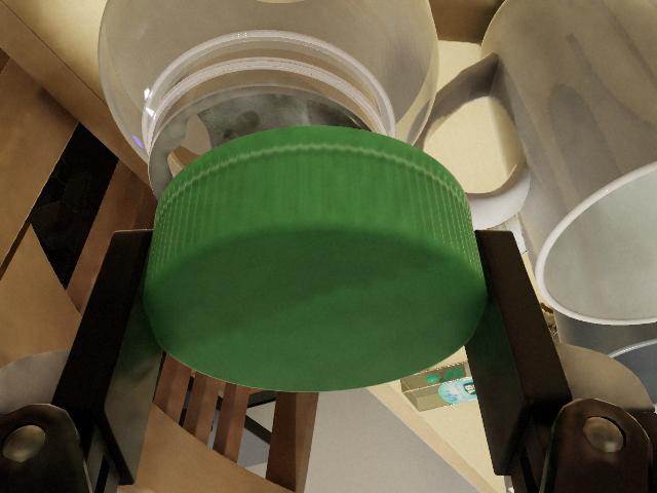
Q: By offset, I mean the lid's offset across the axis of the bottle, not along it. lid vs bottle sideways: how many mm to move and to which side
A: 8.6 mm, left
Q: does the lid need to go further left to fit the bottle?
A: yes
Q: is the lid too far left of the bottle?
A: no
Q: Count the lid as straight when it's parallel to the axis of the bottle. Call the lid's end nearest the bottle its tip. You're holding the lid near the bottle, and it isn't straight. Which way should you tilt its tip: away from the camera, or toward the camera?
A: away
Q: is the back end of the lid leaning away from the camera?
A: yes
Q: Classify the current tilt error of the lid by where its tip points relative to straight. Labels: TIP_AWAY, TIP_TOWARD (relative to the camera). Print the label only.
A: TIP_TOWARD
